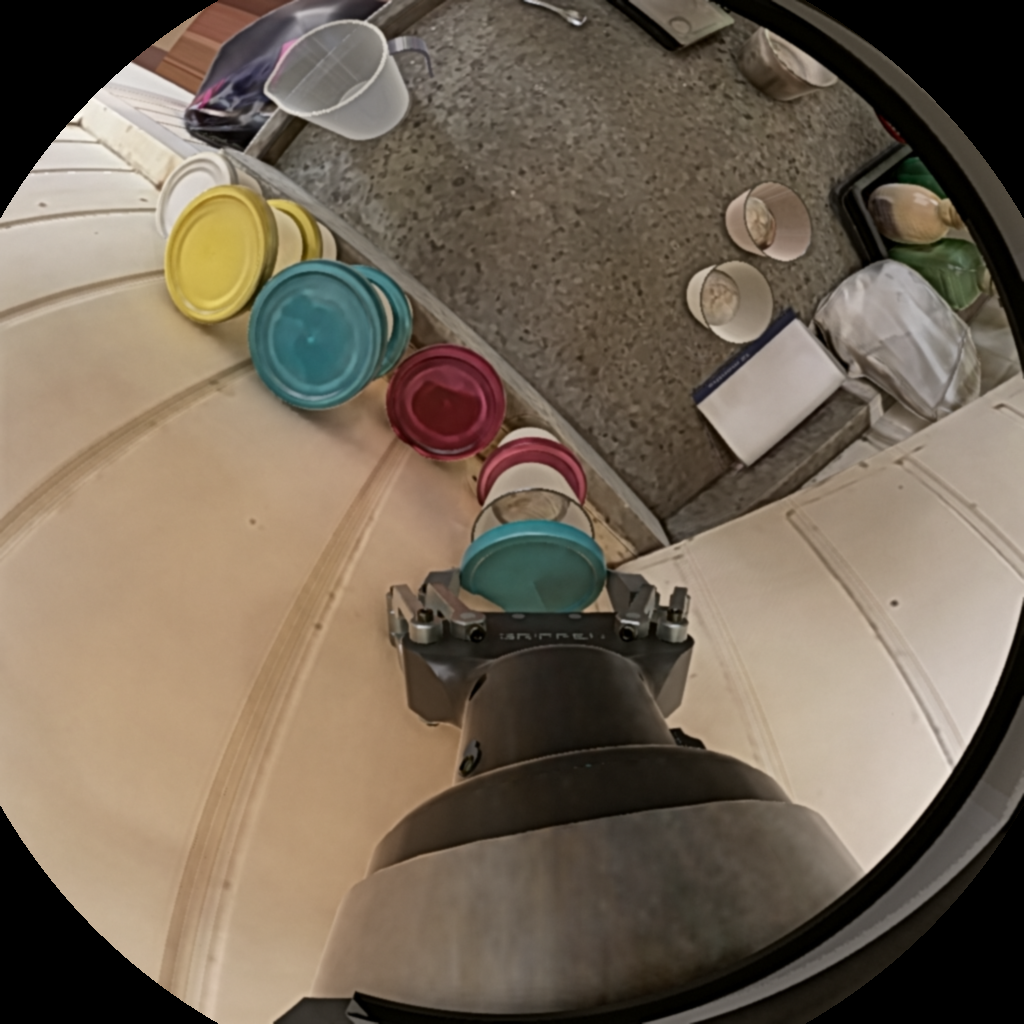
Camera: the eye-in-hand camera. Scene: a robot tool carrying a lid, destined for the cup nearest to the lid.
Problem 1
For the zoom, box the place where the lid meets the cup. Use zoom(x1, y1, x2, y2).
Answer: zoom(420, 430, 630, 640)
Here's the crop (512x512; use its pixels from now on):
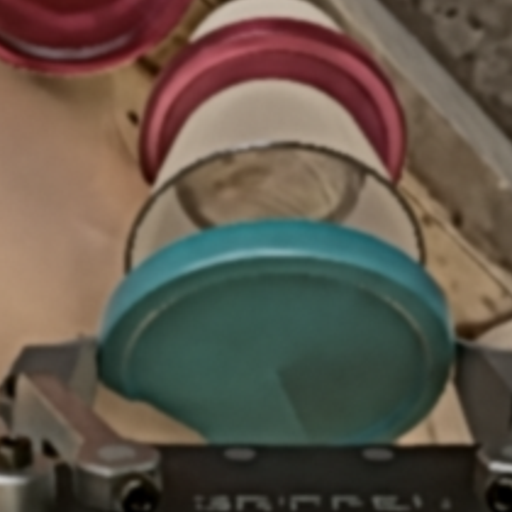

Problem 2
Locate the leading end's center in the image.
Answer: (275, 349)

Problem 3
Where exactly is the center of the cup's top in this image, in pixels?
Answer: (275, 275)

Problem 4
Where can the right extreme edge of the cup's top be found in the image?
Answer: (427, 267)

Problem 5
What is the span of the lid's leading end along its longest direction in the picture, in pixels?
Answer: 356 px

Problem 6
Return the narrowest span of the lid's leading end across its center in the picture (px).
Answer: 229 px

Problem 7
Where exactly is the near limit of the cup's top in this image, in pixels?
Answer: (269, 142)

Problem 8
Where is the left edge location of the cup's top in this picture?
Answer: (123, 282)

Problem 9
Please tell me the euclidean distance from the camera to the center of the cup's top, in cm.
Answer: 25.0 cm

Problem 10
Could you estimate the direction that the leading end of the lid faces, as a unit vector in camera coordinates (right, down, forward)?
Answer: [0.00, -0.67, 0.75]

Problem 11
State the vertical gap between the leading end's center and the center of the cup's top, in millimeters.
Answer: 28.8 mm

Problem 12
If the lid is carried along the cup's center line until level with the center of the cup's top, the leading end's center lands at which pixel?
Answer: (271, 273)

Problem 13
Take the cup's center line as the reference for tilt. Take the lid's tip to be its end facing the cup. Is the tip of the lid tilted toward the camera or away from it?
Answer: toward

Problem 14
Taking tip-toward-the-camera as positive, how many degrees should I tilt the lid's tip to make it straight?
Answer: -9 degrees

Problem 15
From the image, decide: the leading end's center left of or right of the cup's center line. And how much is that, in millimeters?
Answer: Left, 0.9 mm

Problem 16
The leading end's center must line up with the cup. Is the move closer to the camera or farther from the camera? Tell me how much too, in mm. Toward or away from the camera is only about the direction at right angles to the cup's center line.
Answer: Farther, 0.7 mm
